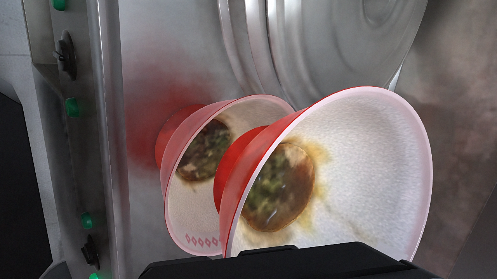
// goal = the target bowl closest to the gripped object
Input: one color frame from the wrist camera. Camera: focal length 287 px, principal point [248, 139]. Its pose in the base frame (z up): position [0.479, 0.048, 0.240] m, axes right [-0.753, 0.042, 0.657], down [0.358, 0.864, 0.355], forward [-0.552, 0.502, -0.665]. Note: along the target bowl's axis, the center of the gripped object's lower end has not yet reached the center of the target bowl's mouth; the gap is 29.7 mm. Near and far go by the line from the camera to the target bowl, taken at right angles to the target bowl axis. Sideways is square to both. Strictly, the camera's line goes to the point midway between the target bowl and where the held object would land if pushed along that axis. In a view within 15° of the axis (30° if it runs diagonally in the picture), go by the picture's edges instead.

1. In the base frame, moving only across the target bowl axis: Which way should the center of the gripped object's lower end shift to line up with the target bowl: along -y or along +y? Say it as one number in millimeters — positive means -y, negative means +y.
-16
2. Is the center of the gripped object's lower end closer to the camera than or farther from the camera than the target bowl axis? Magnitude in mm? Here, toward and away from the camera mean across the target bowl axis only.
closer, 13 mm
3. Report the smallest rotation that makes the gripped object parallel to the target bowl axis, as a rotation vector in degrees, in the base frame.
[-14, -9, 0]
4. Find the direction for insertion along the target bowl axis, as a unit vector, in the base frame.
[0.00, 0.00, -1.00]
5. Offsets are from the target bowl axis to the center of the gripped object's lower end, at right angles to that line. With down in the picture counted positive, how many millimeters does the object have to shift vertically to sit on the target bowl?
9 mm
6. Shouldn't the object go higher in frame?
No
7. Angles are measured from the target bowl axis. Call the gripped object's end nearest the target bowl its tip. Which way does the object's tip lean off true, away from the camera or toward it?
Away
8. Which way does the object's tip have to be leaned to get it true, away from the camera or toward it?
Toward
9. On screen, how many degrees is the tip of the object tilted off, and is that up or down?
2.0°, down
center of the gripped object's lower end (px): [265, 180]
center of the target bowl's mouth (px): [246, 179]
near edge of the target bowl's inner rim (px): [190, 143]
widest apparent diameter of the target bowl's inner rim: 173 px
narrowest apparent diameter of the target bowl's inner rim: 109 px
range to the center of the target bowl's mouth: 29.6 cm
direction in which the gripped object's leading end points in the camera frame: [-0.50, -0.19, 0.84]
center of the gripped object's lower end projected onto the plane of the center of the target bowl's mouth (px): [244, 167]
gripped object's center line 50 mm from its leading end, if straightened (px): [308, 208]
